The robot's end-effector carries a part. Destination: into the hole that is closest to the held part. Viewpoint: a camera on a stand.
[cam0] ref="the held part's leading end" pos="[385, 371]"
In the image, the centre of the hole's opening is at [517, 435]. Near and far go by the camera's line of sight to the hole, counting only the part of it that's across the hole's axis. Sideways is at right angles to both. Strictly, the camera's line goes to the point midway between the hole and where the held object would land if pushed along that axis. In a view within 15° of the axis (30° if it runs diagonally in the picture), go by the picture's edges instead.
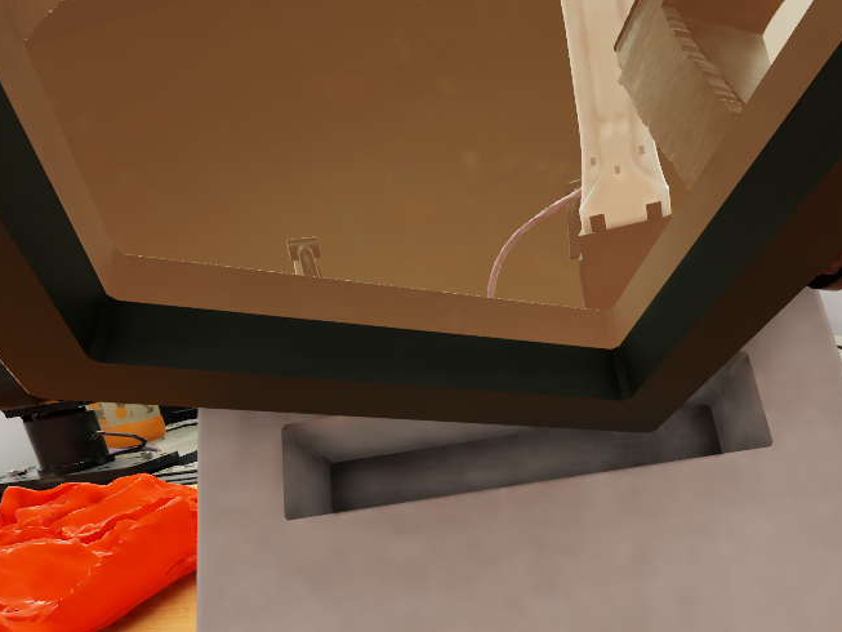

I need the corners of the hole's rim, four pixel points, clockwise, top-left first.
[281, 425], [747, 350], [774, 446], [284, 521]
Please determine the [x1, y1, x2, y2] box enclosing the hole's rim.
[281, 350, 774, 521]
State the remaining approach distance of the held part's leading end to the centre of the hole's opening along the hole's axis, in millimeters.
18.1 mm
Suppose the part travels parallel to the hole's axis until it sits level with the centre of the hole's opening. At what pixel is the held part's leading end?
[418, 425]
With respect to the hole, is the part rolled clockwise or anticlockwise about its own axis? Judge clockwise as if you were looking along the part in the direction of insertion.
clockwise
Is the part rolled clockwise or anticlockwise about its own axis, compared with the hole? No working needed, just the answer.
clockwise
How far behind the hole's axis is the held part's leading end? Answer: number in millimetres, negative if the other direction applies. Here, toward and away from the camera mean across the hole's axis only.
7.1
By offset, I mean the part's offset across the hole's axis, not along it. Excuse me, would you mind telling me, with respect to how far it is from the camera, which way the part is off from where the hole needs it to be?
Too far from the camera
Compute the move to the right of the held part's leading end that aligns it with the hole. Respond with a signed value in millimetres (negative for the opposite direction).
13.2
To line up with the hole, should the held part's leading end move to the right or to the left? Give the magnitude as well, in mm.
13.2 mm right
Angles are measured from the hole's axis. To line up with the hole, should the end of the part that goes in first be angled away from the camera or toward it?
away
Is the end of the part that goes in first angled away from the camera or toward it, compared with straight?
toward
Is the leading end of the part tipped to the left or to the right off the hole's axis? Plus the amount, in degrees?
21.7 degrees left
